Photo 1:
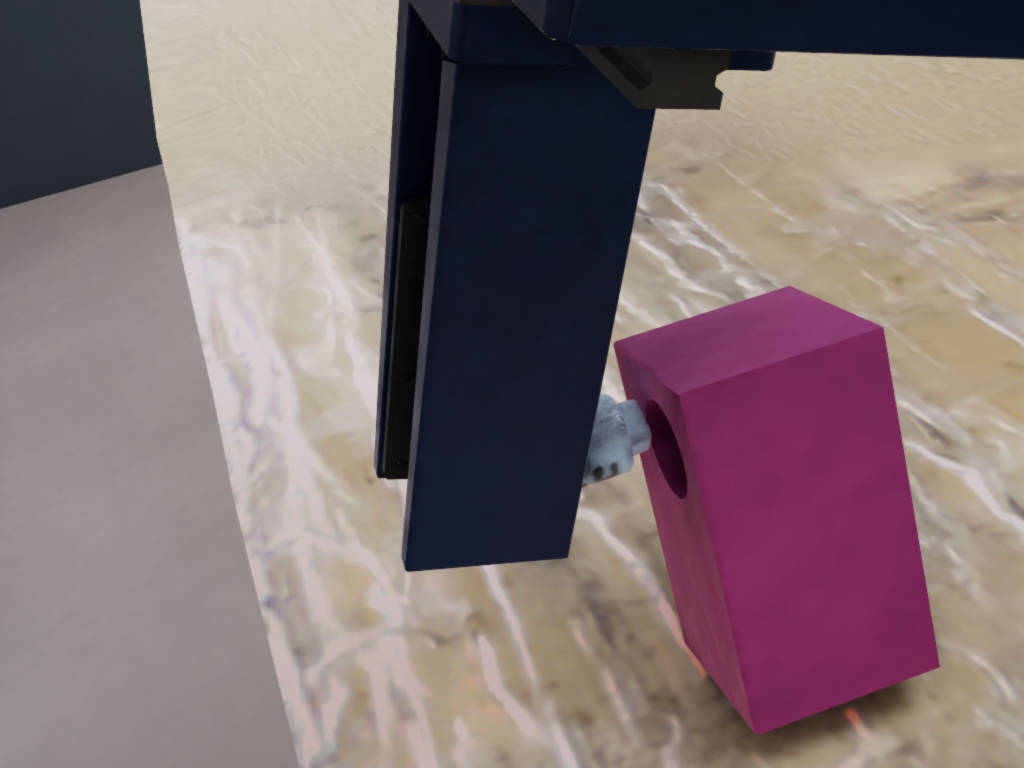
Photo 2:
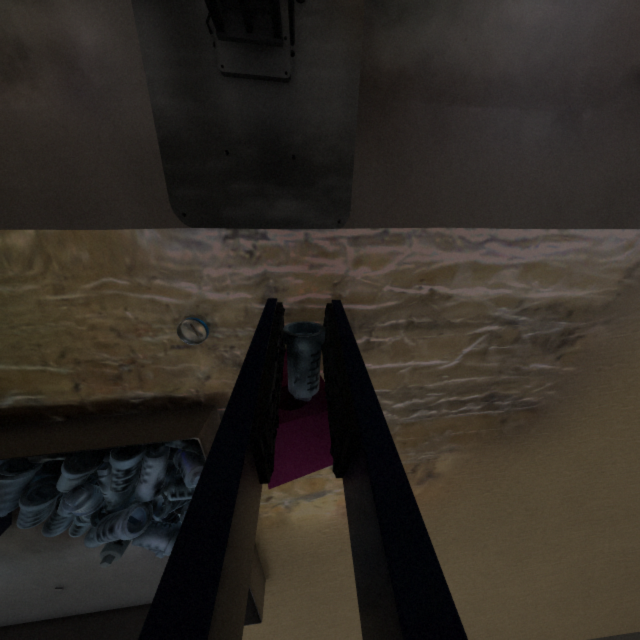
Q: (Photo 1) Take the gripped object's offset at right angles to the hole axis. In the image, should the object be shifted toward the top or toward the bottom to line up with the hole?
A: Toward the bottom
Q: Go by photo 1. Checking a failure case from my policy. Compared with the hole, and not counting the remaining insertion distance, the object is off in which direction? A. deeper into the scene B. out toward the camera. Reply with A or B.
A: A
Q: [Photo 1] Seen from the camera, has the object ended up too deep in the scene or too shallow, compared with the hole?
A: Too deep
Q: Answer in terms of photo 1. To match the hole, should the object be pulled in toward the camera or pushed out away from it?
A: Pulled in
